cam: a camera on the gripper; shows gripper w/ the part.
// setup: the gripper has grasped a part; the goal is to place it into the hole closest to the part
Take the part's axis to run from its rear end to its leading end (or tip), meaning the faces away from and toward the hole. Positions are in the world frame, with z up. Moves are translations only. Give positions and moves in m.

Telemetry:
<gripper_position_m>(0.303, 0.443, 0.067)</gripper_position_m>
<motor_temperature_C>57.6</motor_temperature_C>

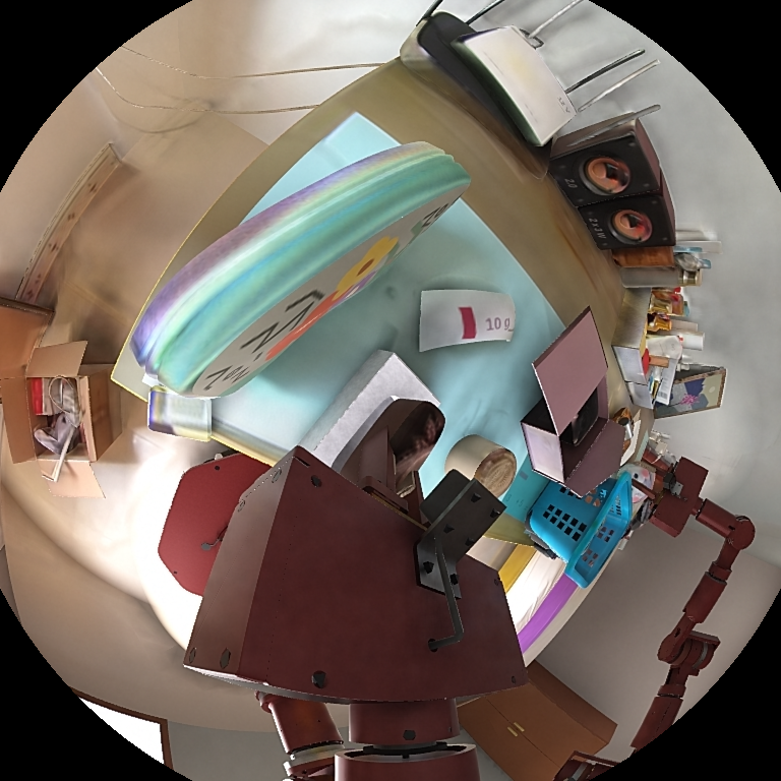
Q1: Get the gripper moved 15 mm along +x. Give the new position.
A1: (0.318, 0.443, 0.067)
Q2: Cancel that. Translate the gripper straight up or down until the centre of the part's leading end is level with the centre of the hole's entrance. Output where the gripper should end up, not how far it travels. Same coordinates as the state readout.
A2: (0.303, 0.443, 0.049)
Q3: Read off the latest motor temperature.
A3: 57.6 C
